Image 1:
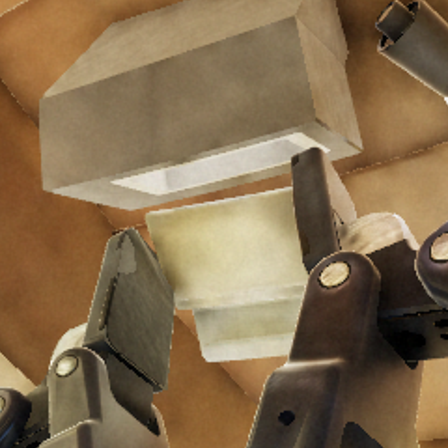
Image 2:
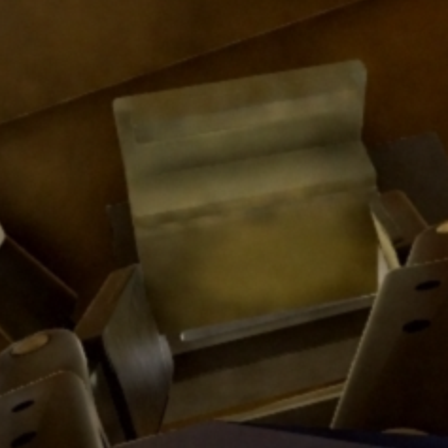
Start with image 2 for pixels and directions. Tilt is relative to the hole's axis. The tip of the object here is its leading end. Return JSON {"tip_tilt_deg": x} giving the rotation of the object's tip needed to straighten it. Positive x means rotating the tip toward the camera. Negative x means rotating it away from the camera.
{"tip_tilt_deg": -13}
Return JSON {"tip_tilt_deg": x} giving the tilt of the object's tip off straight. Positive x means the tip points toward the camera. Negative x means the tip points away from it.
{"tip_tilt_deg": 13}
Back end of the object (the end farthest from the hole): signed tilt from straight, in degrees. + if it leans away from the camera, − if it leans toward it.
13°
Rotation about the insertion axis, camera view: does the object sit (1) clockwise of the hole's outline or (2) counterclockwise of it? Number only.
1
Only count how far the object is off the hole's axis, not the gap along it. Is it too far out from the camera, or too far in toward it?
Too far in toward the camera, 5.6 mm.
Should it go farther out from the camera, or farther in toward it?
Farther out from the camera, 5.6 mm.
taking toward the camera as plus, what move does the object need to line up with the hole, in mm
-5.6 mm
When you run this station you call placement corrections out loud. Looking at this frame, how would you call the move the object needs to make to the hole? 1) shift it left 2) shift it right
2
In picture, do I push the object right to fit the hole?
Yes
